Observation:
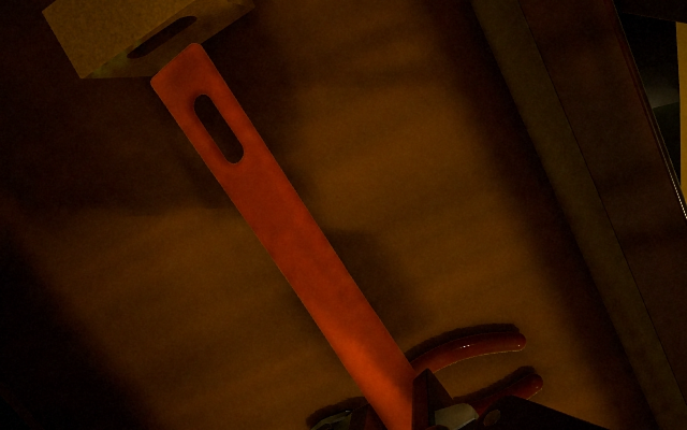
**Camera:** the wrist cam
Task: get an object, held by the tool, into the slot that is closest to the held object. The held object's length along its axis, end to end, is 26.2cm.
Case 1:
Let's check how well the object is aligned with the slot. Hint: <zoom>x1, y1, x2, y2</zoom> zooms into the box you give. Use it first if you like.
<zoom>10, 0, 380, 370</zoom>
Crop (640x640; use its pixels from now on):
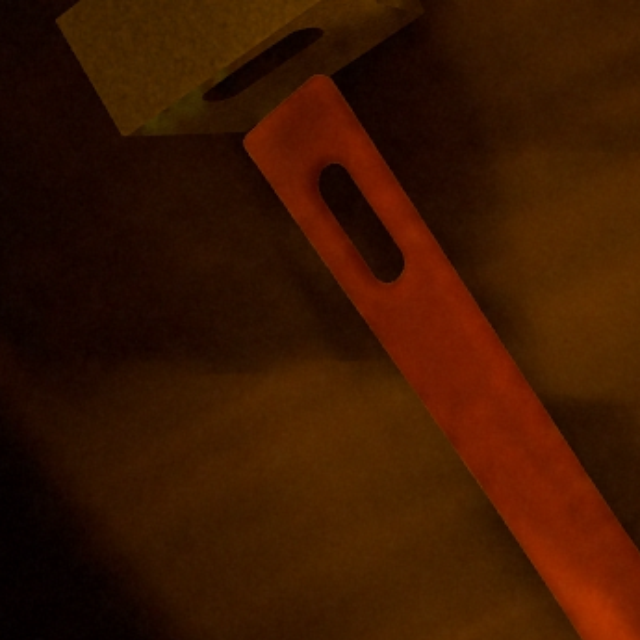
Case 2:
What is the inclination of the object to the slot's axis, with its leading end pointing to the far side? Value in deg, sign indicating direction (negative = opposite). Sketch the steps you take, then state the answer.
If it were straight, the object would be seen about 76° from end-on
It's seen about 69° from end-on
Its tail end leans 76 - 69 = 7° to the near side, so its leading end points to the far side
Answer: 7
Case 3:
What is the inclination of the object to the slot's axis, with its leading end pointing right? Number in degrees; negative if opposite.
-4
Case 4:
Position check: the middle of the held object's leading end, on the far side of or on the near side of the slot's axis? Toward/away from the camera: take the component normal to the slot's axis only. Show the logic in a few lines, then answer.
Leading end at (281, 105), slot at (261, 65)
Gap along the axis ≈ 10.3 mm
Pushed straight in, it lands at (254, 56)
Its miss has a component of 11.1 px to the near side
Scale that way ≈ 1.56 px/mm
Offset = 11.1 / 1.56 = 7.1 mm
Answer: Near side
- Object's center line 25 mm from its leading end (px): (352, 212)
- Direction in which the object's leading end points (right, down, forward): [-0.55, -0.83, 0.01]
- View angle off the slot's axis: 74°
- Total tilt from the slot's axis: 8°
